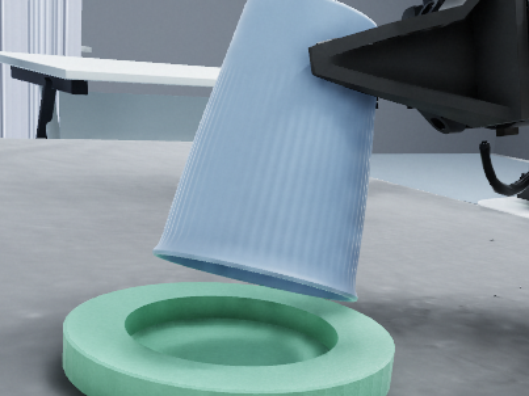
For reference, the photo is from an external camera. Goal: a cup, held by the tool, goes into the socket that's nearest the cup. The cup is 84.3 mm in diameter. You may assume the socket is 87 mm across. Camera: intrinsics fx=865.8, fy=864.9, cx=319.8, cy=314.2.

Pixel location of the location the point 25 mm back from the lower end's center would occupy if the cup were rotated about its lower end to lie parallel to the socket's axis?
(259, 218)

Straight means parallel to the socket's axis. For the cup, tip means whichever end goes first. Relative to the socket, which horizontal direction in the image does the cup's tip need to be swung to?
Right

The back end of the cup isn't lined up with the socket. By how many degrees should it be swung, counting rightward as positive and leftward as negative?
-8°

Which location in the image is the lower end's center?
(254, 279)

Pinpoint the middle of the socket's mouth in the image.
(232, 327)

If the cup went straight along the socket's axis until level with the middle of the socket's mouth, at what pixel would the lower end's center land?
(251, 329)

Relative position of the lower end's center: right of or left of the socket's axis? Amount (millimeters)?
7.4 mm right

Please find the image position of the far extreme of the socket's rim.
(236, 296)

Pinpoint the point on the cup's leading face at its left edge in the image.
(151, 256)

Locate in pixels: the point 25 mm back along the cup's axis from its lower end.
(268, 219)

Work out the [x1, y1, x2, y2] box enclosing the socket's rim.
[124, 295, 337, 366]

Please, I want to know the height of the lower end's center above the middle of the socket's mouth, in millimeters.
21.2

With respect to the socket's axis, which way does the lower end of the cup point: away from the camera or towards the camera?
Towards
